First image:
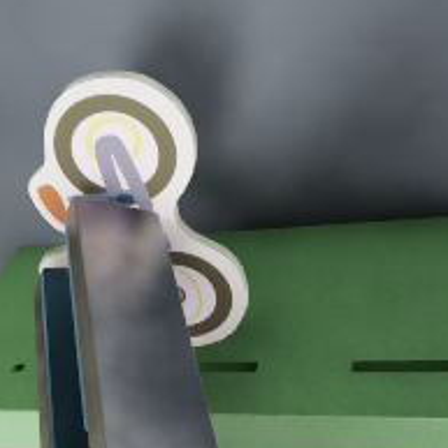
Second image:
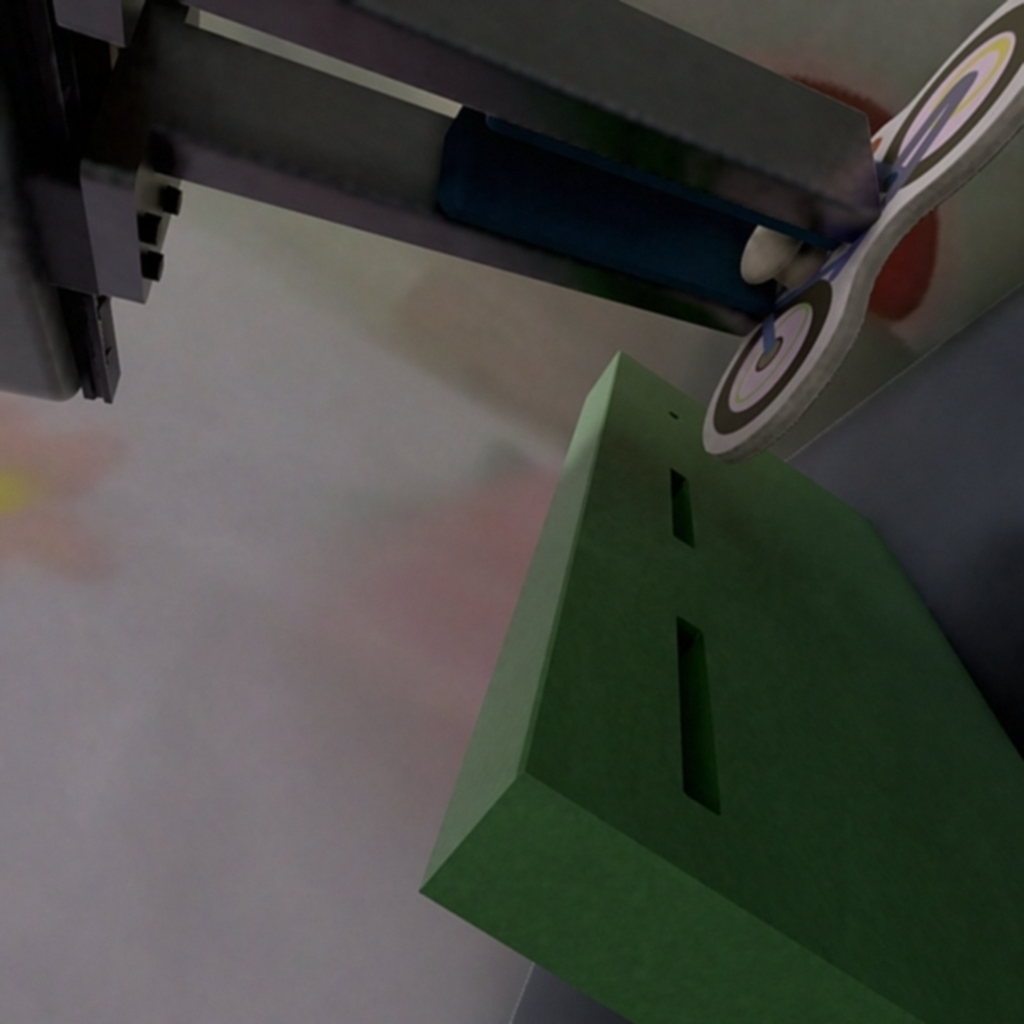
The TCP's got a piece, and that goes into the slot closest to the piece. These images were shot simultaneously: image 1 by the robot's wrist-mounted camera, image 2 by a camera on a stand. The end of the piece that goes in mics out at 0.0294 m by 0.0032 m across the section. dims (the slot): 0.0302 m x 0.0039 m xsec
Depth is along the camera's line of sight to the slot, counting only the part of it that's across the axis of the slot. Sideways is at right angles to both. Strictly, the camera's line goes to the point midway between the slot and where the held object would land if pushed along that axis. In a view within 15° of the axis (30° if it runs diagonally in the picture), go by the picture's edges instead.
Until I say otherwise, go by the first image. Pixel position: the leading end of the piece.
(198, 342)

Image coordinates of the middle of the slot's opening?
(199, 367)

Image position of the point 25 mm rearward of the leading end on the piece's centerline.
(171, 260)

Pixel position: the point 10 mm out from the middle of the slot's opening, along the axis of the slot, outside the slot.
(190, 337)

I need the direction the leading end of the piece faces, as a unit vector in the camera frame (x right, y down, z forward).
[0.26, 0.79, 0.56]

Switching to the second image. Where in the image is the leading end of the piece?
(711, 452)

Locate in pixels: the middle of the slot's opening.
(681, 504)

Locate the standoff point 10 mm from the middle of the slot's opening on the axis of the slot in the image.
(720, 456)

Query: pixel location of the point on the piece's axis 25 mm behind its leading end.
(820, 311)

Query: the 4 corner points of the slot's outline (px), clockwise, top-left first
(670, 467), (688, 479), (695, 550), (673, 535)

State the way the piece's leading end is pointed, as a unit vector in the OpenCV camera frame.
[-0.51, 0.76, 0.39]

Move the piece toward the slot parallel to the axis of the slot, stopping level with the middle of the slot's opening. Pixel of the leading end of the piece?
(670, 503)

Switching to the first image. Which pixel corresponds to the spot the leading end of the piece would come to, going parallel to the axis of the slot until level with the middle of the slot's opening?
(208, 372)

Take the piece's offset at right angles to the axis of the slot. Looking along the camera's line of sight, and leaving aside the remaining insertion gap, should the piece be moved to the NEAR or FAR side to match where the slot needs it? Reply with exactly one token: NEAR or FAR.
FAR

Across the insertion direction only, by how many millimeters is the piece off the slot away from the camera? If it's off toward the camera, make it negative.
-3.1 mm

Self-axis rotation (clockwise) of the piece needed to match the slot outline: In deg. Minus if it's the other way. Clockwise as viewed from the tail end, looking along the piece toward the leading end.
6

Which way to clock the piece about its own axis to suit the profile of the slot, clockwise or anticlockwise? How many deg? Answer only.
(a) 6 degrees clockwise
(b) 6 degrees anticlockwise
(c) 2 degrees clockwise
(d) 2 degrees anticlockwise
a

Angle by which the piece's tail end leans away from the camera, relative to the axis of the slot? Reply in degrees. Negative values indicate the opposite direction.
0

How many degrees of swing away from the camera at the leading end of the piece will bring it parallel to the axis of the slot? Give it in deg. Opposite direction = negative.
0

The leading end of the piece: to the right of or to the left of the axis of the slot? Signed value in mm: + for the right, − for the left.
1.6

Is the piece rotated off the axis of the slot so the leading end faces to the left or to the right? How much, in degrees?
1 degree right

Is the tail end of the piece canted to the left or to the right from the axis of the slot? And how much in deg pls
1 degree left

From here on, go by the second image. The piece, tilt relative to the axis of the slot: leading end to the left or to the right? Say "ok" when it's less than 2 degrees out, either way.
ok

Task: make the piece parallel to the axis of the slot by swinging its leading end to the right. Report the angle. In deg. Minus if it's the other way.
-1
